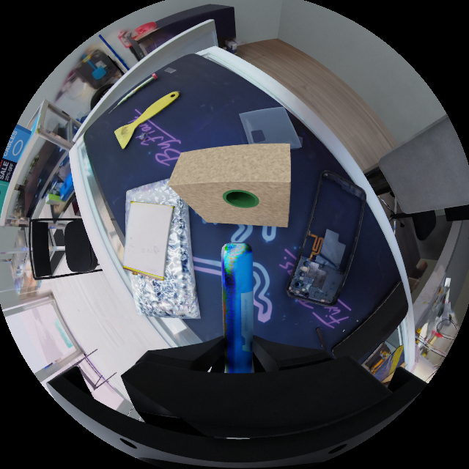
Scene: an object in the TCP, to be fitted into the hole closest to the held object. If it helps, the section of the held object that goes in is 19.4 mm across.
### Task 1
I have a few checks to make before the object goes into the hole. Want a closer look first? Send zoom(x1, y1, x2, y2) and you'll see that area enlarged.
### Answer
zoom(100, 110, 320, 330)
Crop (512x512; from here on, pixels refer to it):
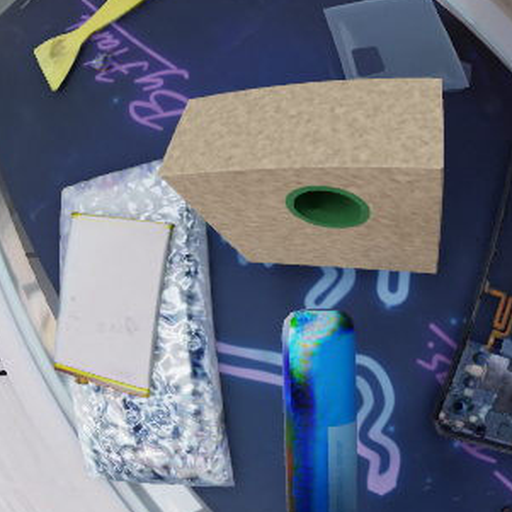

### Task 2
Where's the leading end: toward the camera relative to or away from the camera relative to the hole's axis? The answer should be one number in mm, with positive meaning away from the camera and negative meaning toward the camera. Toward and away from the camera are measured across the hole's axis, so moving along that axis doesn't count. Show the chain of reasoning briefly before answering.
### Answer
Leading end at (318, 308), hole at (327, 208)
Gap along the axis ≈ 29.8 mm
Pushed straight in, it lands at (334, 209)
Its miss has a component of 0.3 px toward the camera
Scale that way ≈ 1.63 px/mm
Offset = 0.3 / 1.63 = 0.2 mm
Answer: -0.2

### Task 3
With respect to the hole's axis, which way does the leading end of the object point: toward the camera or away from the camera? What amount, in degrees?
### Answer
11° toward

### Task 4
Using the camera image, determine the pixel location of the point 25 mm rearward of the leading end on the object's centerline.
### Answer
(319, 402)

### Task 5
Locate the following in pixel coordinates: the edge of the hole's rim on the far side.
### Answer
(325, 223)

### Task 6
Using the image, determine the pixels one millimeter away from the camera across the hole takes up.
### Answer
1.6

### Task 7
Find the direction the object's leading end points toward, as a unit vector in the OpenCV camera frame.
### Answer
[-0.01, -1.00, 0.09]

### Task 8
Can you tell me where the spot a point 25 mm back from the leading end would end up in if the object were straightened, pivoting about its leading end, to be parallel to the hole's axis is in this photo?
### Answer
(302, 403)
